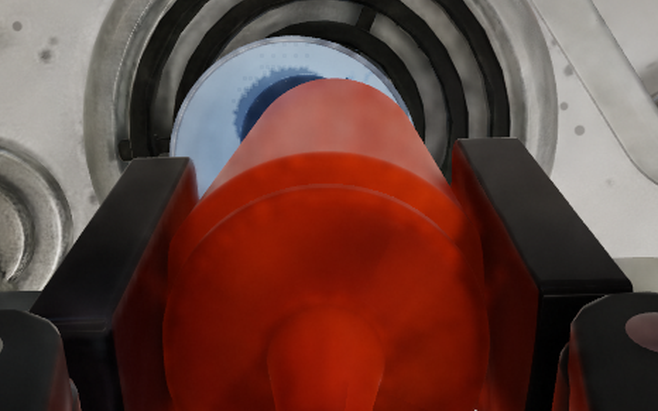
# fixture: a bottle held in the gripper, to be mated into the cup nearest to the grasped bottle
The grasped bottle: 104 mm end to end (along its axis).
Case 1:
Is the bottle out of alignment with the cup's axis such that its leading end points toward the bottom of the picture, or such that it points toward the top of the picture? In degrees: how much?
4° up

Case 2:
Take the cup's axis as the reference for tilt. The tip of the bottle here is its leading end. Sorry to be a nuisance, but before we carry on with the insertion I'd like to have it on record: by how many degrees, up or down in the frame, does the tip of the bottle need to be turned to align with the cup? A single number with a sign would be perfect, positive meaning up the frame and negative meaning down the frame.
-4°

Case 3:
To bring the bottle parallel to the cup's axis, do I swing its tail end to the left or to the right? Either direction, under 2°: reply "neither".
neither

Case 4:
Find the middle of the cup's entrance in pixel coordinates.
(294, 161)

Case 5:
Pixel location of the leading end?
(334, 164)

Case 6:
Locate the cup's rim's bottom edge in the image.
(295, 278)

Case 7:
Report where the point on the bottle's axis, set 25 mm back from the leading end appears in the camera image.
(333, 193)

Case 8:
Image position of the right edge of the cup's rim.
(414, 161)

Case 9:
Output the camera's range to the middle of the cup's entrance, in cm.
16.3 cm

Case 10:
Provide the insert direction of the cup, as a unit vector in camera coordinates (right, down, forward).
[-0.03, -0.10, 0.99]

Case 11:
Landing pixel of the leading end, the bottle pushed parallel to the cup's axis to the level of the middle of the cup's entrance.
(334, 162)

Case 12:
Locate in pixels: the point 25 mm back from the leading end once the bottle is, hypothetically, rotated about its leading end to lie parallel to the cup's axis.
(332, 182)

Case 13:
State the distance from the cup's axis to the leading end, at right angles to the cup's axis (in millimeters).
7.7
